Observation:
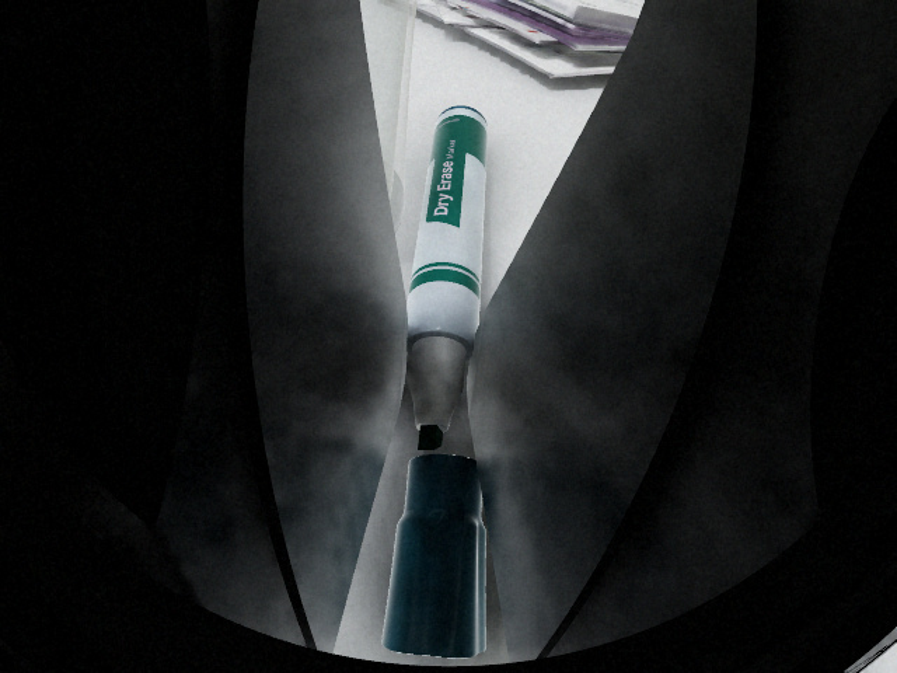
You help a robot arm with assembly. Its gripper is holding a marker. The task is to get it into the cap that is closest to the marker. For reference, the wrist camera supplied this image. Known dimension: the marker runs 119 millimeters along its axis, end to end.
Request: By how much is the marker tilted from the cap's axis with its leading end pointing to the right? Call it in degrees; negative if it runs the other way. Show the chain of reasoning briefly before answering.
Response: Leading end at [428, 452]
50 mm back along its center line: [447, 258]
If it were straight, that would be at [444, 258]
The difference has a component of 2.6 px to the right
At about 3.95 px/mm, that's 2.6 / 3.95 = 0.7 mm
Its rear end leans asin(0.7 / 50) = 1° that way, so its leading end points to the left
So: -1
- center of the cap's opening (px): [445, 464]
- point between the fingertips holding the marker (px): [435, 356]
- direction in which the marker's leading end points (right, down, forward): [-0.07, 0.84, -0.54]
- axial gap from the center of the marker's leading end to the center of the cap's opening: 2.2 mm
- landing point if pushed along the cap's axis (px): [427, 463]
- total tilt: 1°
